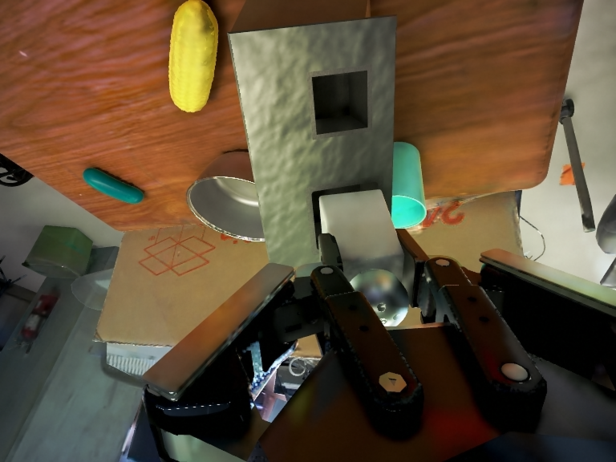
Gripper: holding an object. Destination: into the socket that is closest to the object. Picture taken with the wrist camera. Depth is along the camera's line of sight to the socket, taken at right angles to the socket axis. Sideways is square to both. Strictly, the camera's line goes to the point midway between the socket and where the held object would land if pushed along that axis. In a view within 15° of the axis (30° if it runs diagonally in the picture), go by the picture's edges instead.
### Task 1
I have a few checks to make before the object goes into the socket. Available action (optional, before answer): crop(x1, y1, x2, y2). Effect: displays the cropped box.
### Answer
crop(220, 130, 470, 380)
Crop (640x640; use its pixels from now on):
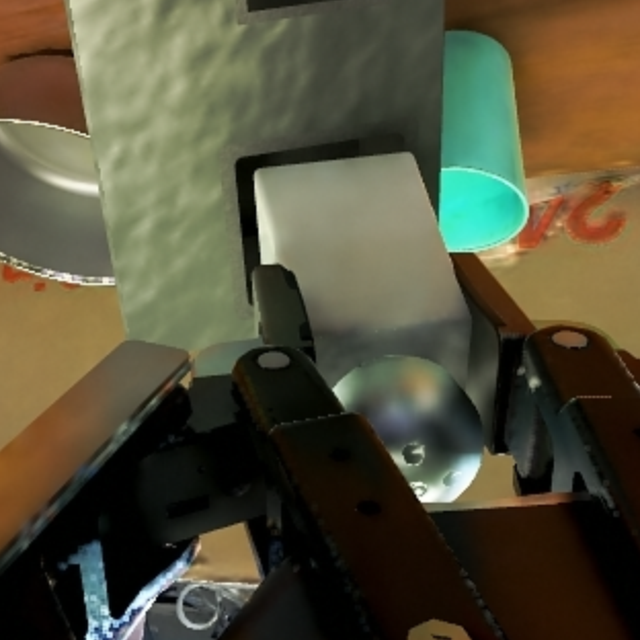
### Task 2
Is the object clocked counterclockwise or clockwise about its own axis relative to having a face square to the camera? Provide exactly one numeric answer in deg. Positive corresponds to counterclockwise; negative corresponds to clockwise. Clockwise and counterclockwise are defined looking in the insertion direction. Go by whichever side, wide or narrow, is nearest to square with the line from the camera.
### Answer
-13
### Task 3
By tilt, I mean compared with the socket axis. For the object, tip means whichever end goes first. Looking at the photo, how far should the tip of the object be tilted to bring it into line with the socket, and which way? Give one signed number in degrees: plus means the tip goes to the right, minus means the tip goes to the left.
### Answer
-8°
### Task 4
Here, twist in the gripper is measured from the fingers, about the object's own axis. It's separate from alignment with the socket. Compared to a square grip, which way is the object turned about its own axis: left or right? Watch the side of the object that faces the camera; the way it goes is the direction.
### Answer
left
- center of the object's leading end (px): [335, 227]
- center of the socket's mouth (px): [323, 222]
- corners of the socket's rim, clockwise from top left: [233, 158], [404, 131], [404, 280], [248, 307]
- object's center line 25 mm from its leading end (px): [354, 290]
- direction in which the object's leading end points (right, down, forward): [-0.05, -0.53, 0.84]
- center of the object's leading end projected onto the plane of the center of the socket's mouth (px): [331, 221]
